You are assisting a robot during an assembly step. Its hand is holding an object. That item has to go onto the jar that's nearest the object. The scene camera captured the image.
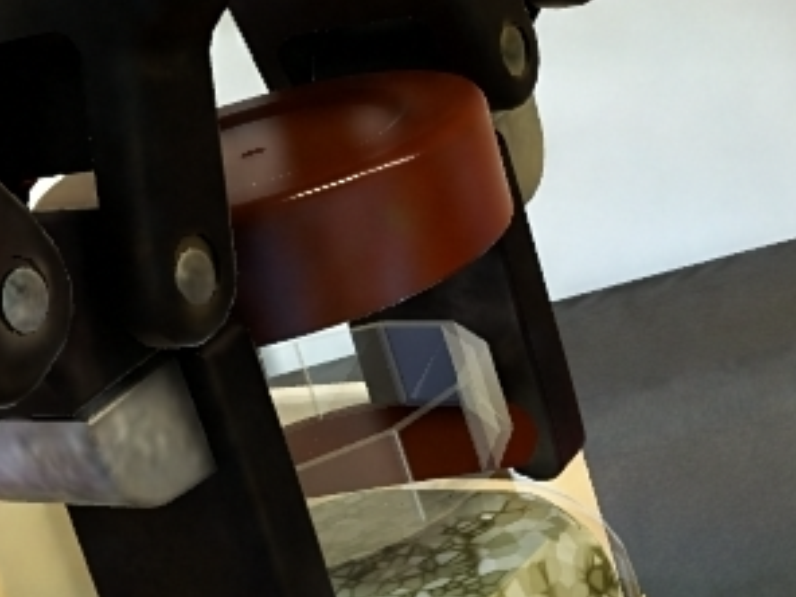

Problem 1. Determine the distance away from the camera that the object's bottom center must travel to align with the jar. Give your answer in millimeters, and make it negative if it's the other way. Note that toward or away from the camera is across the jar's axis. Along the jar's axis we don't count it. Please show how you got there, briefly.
Bottom at (284, 264), jar at (294, 399)
Gap along the axis ≈ 14.0 mm
Pushed straight on, it lands at (329, 398)
Its miss has a component of 9.9 px nearer to the camera
Scale that way ≈ 3.23 px/mm
Offset = 9.9 / 3.23 = 3.1 mm
Answer: 3.1
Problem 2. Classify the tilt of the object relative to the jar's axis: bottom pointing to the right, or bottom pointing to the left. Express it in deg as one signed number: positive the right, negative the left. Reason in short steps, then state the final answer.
Bottom at (284, 264)
10 mm back along its center line: (255, 166)
If it were straight, that would be at (251, 166)
The difference has a component of 3.6 px to the right
At about 10.68 px/mm, that's 3.6 / 10.68 = 0.3 mm
Its upper end leans asin(0.3 / 10) = 2° that way, so its bottom points to the left
Answer: -2
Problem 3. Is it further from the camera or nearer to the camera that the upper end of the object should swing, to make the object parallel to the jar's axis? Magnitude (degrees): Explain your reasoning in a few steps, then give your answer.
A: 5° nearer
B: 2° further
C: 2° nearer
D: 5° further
Bottom at (284, 264)
10 mm back along its center line: (255, 166)
If it were straight, that would be at (251, 166)
The difference has a component of 0.9 px nearer to the camera
At about 2.05 px/mm, that's 0.9 / 2.05 = 0.4 mm
Its upper end leans asin(0.4 / 10) = 2° that way, so its bottom points further from the camera
Answer: B
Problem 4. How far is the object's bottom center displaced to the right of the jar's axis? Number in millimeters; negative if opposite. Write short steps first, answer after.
Bottom at (284, 264), jar at (294, 399)
Gap along the axis ≈ 14.0 mm
Pushed straight on, it lands at (329, 398)
Its miss has a component of 33.3 px to the right
Scale that way ≈ 10.28 px/mm
Offset = 33.3 / 10.28 = 3.2 mm
Answer: 3.2
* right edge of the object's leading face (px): (510, 196)
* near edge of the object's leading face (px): (311, 337)
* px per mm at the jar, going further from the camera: 3.2
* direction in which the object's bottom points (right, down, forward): [0.28, 0.92, 0.26]
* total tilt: 3°
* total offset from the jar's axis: 4.5 mm
